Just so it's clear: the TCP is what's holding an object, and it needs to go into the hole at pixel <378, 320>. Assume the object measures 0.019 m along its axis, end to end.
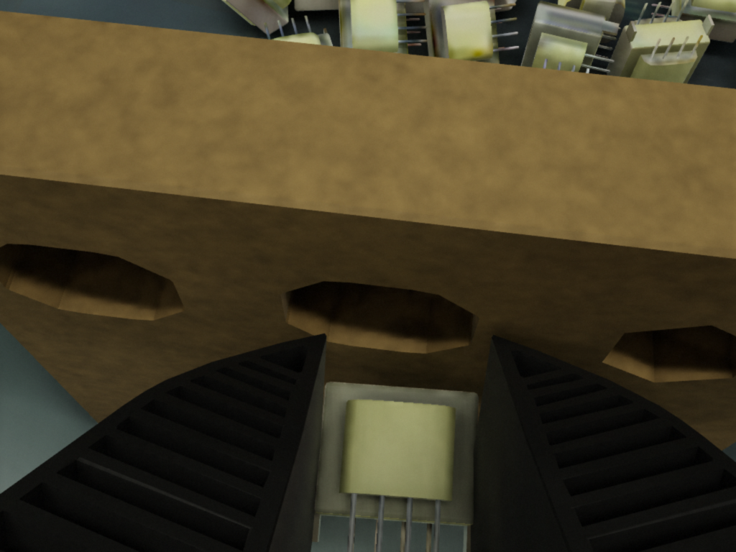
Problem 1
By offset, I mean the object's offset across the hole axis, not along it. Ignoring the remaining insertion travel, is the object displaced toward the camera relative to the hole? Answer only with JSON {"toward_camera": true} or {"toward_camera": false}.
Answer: {"toward_camera": false}
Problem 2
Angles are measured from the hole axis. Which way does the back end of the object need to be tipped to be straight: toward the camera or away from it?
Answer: The back end needs to be tipped toward the camera.
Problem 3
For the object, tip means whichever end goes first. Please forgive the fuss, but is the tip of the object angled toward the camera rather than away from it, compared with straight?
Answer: Yes
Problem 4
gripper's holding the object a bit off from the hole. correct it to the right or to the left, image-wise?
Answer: to the left
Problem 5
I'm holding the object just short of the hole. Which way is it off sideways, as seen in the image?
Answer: Right.
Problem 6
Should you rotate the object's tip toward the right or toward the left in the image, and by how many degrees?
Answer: Toward the right, 3°
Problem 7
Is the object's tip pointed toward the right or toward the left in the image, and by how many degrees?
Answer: Toward the left, 3°
